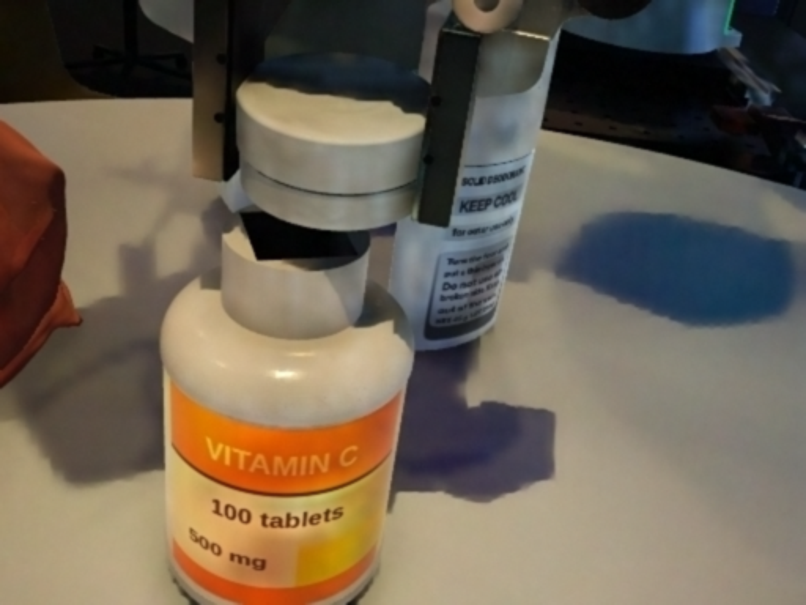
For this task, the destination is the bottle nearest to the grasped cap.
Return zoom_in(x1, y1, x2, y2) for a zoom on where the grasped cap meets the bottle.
zoom_in(150, 20, 480, 350)
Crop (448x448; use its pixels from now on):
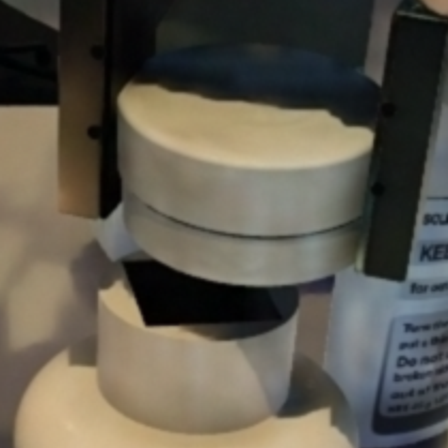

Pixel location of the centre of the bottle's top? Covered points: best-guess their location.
(200, 289)

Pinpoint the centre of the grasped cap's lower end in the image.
(251, 215)

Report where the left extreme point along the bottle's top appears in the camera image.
(98, 280)

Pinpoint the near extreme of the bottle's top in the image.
(194, 341)

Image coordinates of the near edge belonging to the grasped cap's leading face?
(247, 285)

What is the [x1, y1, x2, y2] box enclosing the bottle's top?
[98, 244, 300, 341]

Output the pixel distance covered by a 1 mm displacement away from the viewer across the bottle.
3.1

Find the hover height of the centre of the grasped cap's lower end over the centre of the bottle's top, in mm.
12.9

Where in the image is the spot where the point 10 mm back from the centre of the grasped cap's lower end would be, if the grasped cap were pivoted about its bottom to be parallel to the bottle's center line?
(256, 152)

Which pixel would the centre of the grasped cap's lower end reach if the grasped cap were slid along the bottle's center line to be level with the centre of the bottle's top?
(244, 290)

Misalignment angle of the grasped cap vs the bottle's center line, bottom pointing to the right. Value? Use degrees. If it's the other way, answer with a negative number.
2

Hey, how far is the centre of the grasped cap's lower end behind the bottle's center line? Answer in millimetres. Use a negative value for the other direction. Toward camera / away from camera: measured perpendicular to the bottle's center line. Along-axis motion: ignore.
1.1

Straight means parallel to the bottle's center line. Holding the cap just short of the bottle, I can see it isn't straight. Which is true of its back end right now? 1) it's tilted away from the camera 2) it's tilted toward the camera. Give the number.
2

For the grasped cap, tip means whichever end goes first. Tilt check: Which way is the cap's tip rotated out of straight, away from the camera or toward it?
The tip is rotated 6° away from the camera.
